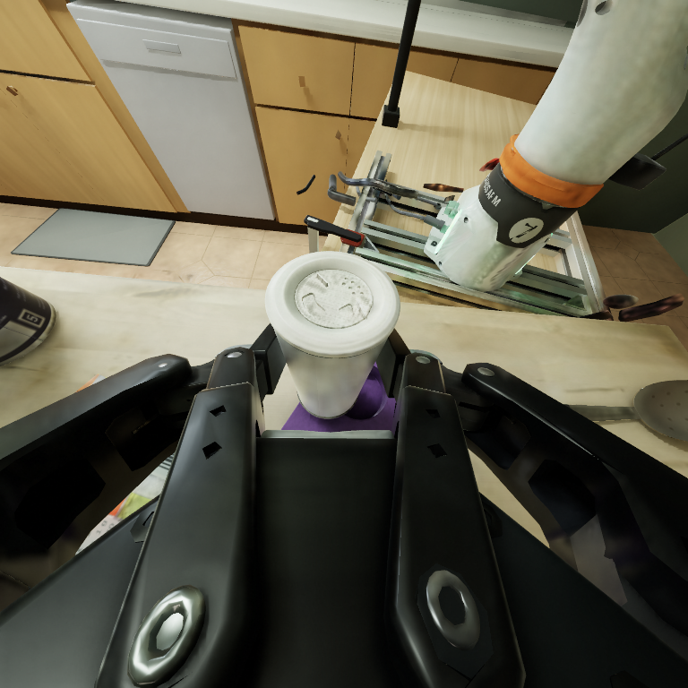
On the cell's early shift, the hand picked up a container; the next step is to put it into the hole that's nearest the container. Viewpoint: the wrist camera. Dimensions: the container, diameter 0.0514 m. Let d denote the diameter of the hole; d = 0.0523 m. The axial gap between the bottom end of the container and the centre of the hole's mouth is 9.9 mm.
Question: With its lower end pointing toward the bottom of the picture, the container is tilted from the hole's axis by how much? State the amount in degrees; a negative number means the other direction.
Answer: 5
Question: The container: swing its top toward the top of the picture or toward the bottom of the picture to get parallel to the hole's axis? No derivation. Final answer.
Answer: down
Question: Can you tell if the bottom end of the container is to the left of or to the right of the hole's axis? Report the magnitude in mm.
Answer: 27.6 mm left
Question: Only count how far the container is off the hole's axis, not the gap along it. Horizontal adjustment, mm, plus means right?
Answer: 27.6 mm
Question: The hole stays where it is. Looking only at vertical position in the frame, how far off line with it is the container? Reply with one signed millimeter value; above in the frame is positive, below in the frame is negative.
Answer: -1.3 mm
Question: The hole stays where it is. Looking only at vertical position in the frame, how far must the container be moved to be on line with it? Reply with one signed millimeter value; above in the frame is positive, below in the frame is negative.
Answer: +1.3 mm
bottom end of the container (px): (328, 386)
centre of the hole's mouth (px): (359, 388)
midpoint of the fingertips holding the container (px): (331, 333)
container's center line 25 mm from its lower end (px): (329, 375)
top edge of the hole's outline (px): (358, 360)
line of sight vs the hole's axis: 16°
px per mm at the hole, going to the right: 1.1
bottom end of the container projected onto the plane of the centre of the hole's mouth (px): (328, 389)
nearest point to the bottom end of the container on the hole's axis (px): (361, 385)
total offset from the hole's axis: 27.6 mm
